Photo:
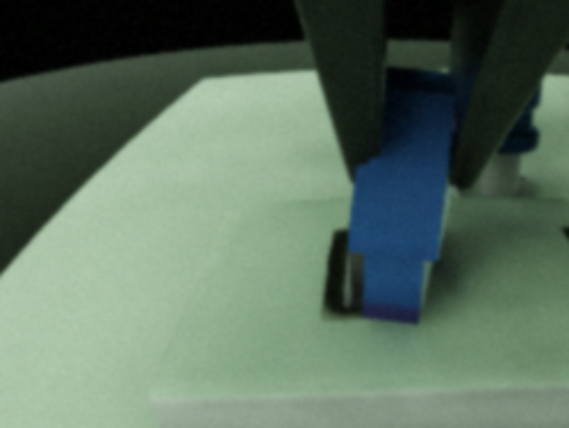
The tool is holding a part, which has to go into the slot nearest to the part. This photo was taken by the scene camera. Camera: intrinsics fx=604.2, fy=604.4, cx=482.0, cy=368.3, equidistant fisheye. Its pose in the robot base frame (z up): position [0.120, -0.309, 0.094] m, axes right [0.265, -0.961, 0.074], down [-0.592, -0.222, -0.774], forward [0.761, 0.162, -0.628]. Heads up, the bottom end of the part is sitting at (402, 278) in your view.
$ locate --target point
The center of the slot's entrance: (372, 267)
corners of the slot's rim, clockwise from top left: (347, 235), (398, 234), (402, 305), (341, 307)
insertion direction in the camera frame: [-0.07, 0.77, 0.63]
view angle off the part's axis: 57 deg
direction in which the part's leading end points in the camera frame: [-0.13, 0.75, 0.65]

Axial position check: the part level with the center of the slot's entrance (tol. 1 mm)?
yes
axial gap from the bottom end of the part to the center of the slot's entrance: 0.9 mm
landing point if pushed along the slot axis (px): (402, 284)

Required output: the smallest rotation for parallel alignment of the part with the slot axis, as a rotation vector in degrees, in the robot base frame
[-4, 1, 0]

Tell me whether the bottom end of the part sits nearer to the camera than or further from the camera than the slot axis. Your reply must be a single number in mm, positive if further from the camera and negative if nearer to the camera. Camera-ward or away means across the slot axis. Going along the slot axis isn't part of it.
-4.8

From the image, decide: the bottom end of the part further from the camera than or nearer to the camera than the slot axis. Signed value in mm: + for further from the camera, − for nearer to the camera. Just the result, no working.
-4.8

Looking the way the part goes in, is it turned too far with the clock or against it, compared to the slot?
With it

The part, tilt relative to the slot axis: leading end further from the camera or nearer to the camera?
further

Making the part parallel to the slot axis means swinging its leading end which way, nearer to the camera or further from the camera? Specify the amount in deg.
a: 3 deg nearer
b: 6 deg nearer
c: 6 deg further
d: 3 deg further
a

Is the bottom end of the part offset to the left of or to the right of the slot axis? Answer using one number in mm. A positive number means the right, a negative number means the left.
4.0

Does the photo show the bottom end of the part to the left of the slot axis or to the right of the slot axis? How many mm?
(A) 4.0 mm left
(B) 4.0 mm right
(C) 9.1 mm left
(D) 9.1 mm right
B

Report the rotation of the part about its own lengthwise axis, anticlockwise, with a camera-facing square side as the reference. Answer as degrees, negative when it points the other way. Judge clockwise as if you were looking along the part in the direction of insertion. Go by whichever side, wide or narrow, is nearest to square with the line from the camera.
-7

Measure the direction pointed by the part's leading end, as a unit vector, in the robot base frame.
[0.02, 0.07, -1.00]

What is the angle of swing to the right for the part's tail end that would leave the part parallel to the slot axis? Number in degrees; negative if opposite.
-3

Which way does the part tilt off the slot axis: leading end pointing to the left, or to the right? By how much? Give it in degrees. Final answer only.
left, 3 deg
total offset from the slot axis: 6.2 mm
